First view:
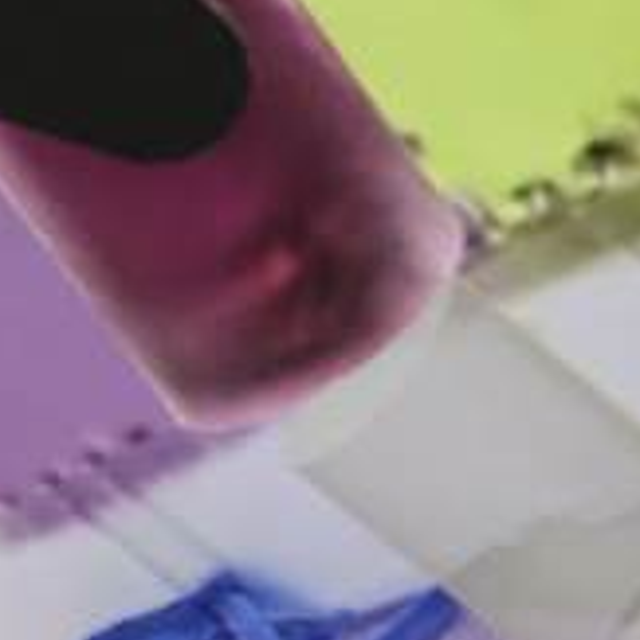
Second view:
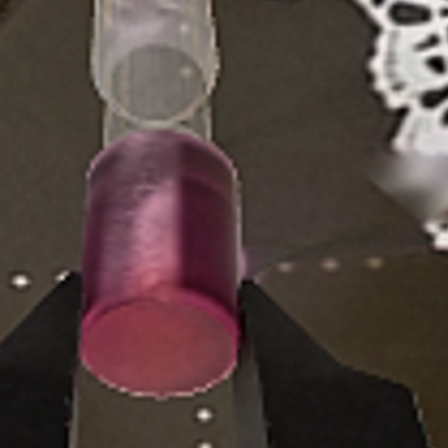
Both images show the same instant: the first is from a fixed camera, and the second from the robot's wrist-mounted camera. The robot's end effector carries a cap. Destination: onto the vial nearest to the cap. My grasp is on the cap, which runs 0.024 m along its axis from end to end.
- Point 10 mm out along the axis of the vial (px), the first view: (210, 240)
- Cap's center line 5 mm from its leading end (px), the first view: (260, 243)
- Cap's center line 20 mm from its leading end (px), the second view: (159, 323)

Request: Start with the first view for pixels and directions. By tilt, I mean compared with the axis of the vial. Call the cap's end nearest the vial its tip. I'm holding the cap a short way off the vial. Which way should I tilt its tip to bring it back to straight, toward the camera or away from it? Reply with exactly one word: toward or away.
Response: toward

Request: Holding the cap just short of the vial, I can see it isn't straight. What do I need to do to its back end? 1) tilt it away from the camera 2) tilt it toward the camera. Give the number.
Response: 1
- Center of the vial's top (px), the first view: (365, 364)
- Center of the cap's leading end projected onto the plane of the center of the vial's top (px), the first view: (366, 360)
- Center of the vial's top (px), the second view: (158, 170)
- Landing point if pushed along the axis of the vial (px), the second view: (161, 171)
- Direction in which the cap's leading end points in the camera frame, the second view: [0.04, -0.66, 0.75]
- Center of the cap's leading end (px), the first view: (317, 321)
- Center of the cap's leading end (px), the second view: (162, 184)
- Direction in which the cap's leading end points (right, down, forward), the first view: [0.59, 0.77, 0.25]

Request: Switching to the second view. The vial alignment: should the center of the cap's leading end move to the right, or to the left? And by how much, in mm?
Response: Left, 0.3 mm
